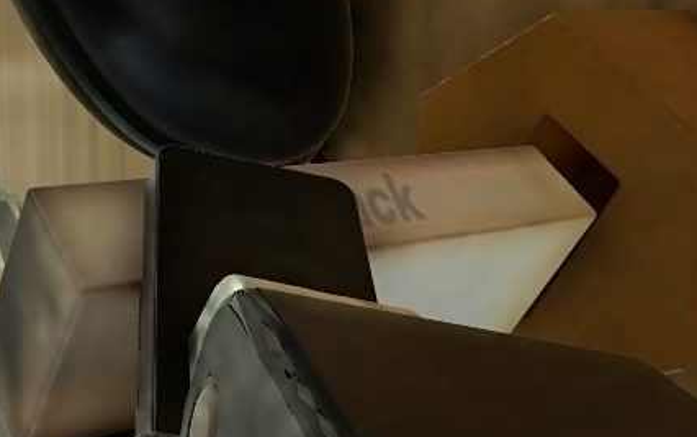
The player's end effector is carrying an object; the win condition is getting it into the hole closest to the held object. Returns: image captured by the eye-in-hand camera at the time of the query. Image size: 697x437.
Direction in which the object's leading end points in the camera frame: [0.80, -0.08, 0.60]
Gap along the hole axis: 7.4 mm
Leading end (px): (519, 245)
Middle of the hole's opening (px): (535, 218)

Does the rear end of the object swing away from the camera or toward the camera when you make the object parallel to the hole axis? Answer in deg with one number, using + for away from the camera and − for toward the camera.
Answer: 0

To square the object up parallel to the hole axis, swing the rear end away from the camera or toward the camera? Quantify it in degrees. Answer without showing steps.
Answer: 0 degrees
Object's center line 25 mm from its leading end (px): (390, 266)
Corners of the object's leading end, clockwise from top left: (533, 143), (600, 213), (505, 342), (449, 272)
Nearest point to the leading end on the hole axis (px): (502, 224)

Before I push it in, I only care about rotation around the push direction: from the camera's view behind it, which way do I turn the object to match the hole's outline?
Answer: Counterclockwise

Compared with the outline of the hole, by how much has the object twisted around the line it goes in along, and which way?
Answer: Clockwise, 2°.

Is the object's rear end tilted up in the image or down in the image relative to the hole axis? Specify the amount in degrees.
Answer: Up, 1 degree
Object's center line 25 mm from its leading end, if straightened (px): (390, 271)
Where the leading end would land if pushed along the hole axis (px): (552, 238)
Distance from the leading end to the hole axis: 4.1 mm
